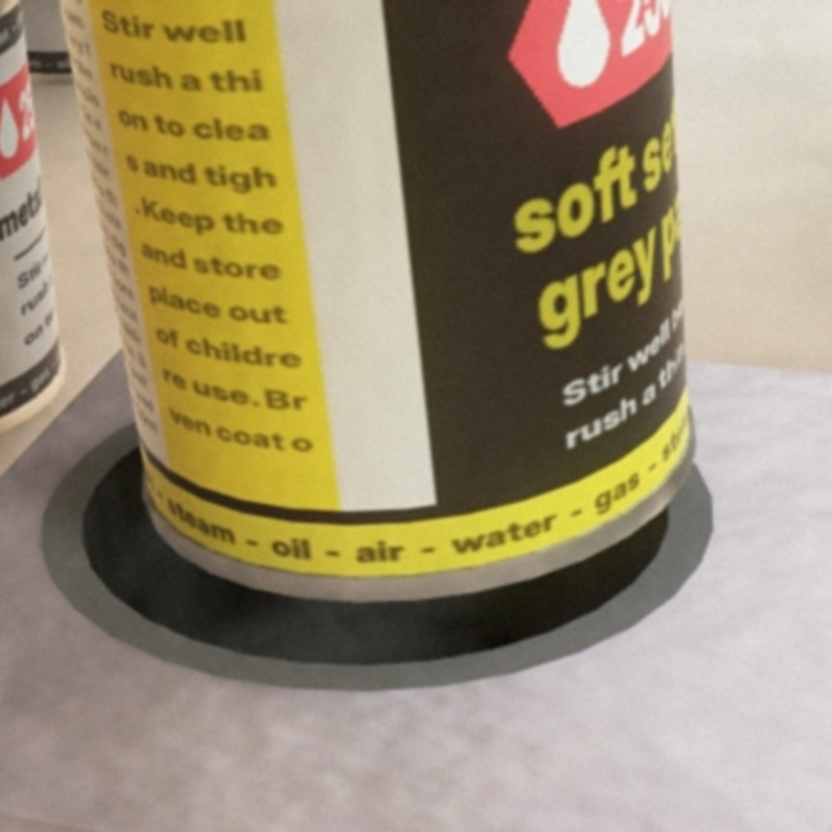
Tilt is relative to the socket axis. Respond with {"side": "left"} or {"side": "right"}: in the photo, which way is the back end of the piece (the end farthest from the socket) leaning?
{"side": "left"}
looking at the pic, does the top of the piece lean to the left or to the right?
left
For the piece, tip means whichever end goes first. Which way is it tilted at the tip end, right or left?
right
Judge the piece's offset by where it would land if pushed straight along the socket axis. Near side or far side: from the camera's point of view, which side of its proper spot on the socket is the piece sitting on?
Near side
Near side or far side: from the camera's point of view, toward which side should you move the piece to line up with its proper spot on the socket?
Far side
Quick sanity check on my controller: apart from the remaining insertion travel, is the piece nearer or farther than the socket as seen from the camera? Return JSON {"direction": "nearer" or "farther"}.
{"direction": "nearer"}
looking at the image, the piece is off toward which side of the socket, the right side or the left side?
the right side
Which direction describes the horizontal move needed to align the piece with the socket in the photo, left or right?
Left
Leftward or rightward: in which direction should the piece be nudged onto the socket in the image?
Leftward
